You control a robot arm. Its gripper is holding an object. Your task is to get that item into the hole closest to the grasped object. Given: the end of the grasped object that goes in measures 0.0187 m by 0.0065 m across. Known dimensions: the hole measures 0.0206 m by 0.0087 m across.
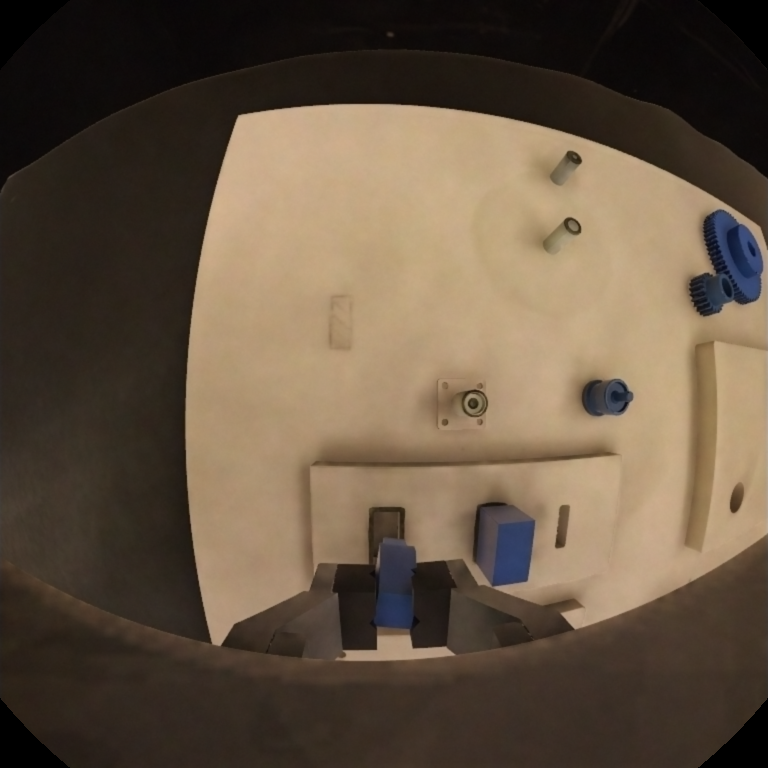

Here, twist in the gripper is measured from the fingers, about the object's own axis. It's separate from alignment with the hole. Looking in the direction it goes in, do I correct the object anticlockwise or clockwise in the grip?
anticlockwise
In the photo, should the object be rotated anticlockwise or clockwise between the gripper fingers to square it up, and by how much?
It should be rotated 9° anticlockwise between the fingers.
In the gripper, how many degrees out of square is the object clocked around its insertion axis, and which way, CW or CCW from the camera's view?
9° CW
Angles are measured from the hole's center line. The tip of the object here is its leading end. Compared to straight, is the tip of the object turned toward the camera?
No
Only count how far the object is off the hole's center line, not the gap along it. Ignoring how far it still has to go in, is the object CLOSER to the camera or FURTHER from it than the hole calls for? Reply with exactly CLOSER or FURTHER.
FURTHER
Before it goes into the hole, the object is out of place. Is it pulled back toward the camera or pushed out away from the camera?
Pushed out
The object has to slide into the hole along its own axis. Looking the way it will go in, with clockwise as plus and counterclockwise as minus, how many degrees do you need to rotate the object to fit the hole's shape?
-8°
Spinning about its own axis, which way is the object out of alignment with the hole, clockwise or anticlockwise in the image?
It's out clockwise.
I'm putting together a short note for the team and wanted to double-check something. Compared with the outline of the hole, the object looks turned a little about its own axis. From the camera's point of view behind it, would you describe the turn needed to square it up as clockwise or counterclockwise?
Counterclockwise
